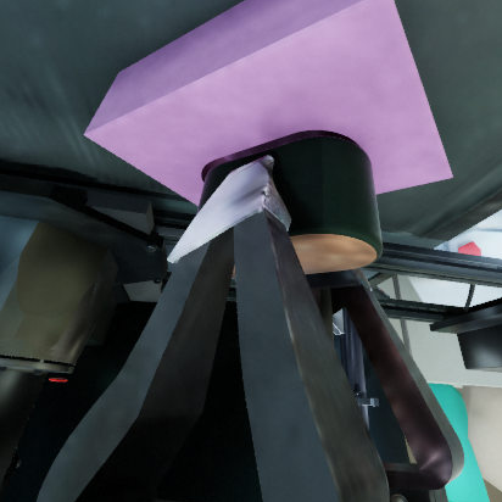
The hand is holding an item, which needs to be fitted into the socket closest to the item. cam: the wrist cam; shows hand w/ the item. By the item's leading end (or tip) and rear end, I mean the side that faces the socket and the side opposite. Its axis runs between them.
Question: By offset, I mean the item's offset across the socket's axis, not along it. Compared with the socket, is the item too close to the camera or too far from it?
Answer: Too close
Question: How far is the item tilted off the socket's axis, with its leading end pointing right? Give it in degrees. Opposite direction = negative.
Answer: 1
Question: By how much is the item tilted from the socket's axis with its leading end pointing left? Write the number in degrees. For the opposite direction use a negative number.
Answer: -1
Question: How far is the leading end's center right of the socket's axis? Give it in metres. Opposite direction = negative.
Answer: 0.0020
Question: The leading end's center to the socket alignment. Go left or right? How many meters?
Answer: 0.0020 m left
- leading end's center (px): (283, 174)
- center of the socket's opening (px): (278, 172)
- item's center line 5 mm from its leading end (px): (283, 185)
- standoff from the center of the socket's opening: 0.0022 m
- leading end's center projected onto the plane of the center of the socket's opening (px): (284, 169)
